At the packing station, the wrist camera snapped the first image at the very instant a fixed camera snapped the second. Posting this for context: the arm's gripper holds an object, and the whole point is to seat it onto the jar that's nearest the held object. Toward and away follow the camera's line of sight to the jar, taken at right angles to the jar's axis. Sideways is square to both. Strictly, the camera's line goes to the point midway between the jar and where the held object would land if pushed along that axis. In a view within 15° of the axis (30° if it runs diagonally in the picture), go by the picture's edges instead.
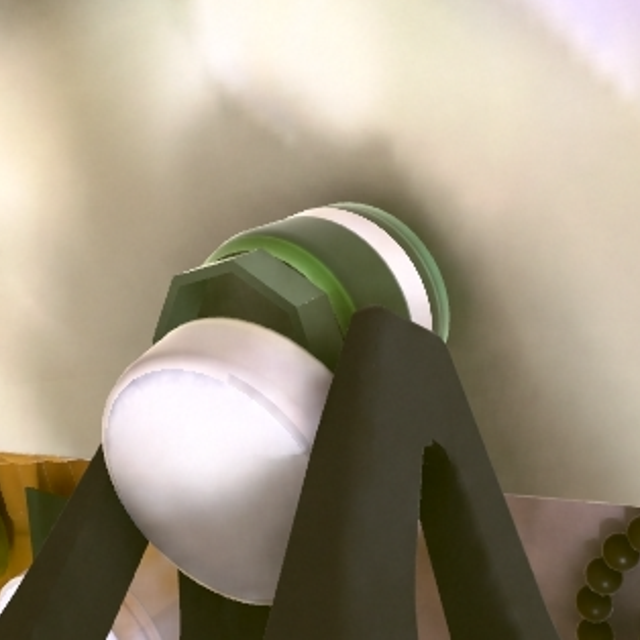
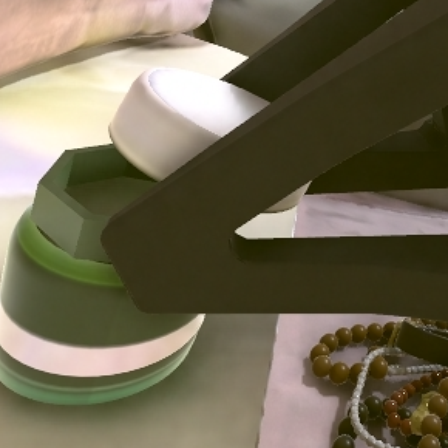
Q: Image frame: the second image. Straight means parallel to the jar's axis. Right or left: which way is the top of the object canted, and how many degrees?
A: Right, 10 degrees
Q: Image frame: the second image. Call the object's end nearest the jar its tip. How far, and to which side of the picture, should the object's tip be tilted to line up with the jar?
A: 10° to the right
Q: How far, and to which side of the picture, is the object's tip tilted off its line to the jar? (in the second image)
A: 10° to the left
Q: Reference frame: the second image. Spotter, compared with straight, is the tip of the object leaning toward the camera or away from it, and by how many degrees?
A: Toward the camera, 2°
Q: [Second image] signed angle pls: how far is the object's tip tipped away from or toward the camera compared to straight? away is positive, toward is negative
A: -2°
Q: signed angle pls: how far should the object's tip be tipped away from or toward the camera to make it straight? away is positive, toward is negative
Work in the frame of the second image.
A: +2°
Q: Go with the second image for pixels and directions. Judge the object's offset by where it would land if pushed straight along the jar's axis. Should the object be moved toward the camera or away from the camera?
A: toward the camera
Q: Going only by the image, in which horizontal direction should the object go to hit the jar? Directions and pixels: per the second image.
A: Leftward
